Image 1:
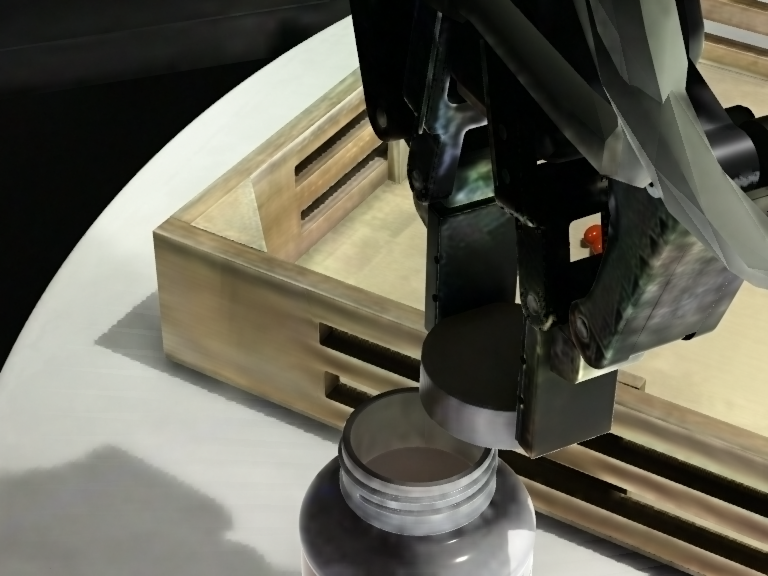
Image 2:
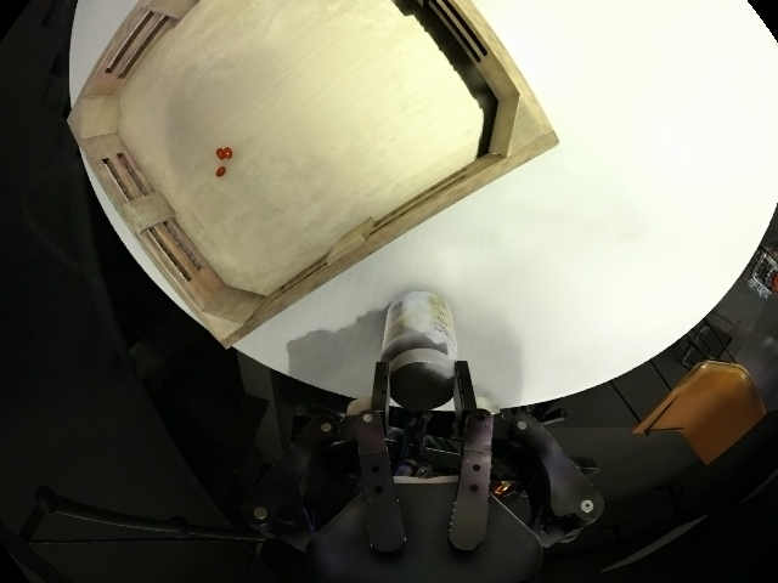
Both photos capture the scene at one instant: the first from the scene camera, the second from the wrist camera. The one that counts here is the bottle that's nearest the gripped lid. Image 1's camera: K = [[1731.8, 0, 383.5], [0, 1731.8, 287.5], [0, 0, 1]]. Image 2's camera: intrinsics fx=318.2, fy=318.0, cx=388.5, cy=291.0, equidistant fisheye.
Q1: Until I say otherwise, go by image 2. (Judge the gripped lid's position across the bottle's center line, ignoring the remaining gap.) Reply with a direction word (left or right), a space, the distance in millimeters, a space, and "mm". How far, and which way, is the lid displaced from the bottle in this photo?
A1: right 1.5 mm

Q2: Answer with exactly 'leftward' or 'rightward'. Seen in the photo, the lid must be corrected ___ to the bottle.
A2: leftward

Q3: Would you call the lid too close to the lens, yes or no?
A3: Yes

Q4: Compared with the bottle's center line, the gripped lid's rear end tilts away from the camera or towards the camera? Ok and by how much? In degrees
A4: 0.1 degrees away
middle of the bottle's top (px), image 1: (418, 435)
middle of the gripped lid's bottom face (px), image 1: (505, 391)
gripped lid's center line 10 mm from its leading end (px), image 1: (507, 358)
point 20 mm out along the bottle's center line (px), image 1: (419, 367)
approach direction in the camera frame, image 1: [0.00, 0.80, 0.60]
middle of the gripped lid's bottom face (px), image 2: (422, 374)
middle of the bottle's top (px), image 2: (419, 394)
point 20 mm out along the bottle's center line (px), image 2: (419, 417)
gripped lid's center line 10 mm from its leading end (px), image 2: (422, 386)
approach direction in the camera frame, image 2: [0.07, -0.47, 0.88]
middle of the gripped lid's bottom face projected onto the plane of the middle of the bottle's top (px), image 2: (421, 368)
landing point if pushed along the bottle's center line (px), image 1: (504, 409)
